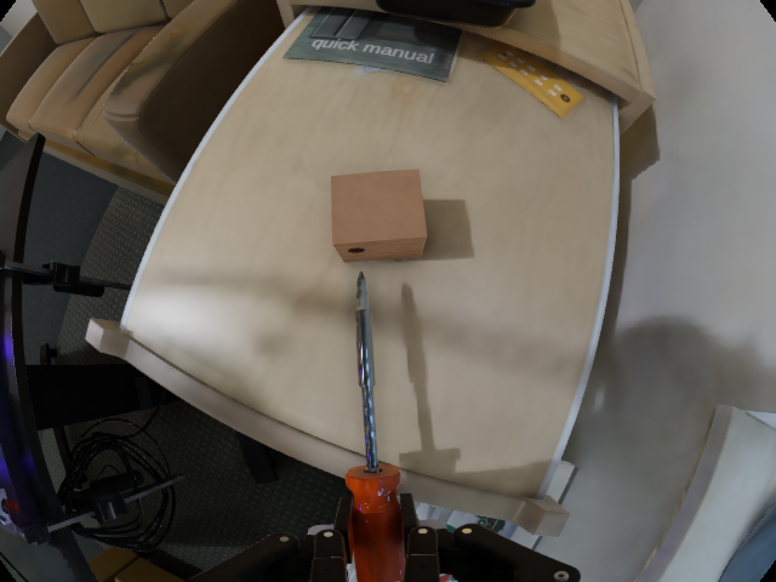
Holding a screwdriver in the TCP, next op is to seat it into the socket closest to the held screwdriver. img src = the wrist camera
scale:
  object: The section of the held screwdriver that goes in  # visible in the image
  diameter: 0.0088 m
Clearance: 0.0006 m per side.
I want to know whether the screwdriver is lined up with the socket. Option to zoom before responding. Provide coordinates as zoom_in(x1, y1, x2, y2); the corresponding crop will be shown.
zoom_in(310, 210, 440, 340)
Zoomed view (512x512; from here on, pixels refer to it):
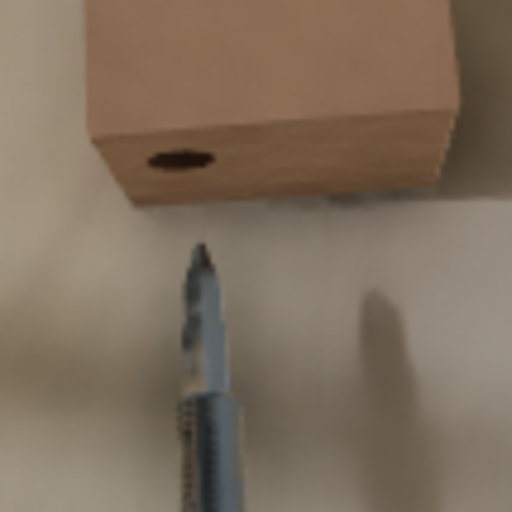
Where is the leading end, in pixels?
[200, 244]
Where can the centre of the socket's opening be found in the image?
[180, 160]
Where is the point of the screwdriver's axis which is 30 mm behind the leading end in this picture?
[210, 460]
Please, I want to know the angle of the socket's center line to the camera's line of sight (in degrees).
73°
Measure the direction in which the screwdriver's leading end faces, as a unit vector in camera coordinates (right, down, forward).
[-0.06, -0.97, 0.25]
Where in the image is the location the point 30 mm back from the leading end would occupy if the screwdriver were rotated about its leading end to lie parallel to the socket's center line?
[214, 462]
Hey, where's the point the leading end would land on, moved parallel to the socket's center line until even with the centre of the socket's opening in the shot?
[195, 150]
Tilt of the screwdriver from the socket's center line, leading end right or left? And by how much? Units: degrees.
right, 1°
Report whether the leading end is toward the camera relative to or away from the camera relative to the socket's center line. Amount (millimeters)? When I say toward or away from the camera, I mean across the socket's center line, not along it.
Unclear from this view: somewhere between 8 mm toward and 3 mm away. I'd look again from closer, or from another side.
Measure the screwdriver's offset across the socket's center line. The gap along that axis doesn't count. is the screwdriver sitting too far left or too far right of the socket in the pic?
too far right
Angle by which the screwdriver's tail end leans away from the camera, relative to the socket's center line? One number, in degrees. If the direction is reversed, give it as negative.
-5
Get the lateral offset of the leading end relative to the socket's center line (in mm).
5 mm
